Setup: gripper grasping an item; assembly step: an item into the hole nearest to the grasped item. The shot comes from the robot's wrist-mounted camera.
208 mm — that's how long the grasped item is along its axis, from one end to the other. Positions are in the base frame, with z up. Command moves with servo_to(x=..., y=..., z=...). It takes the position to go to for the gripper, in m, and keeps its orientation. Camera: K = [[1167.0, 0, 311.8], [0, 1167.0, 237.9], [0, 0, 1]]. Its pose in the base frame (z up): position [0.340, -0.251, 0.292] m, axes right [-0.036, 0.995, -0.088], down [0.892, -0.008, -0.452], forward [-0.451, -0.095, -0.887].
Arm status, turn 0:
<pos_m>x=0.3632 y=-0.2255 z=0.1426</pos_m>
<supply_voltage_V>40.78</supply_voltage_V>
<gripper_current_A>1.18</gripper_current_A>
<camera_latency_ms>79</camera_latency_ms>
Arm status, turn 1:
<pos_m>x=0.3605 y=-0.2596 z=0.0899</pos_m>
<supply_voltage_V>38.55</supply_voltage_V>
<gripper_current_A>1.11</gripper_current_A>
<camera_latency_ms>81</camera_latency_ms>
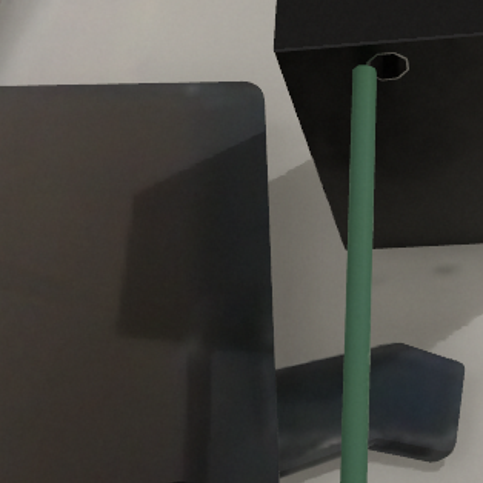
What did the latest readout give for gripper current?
1.11 A
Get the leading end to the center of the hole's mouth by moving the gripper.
servo_to(x=0.3581, y=-0.2553, z=0.0878)
